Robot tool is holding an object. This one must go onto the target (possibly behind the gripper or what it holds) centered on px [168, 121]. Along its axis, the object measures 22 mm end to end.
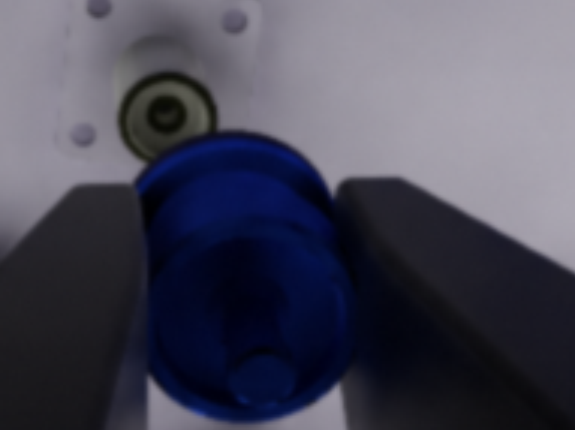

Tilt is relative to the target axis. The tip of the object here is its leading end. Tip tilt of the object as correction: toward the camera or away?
As correction, the tip should be tilted 3° away from the camera.

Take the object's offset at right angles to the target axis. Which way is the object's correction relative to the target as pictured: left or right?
Left

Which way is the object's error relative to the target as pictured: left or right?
Right

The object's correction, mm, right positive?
-2.3 mm
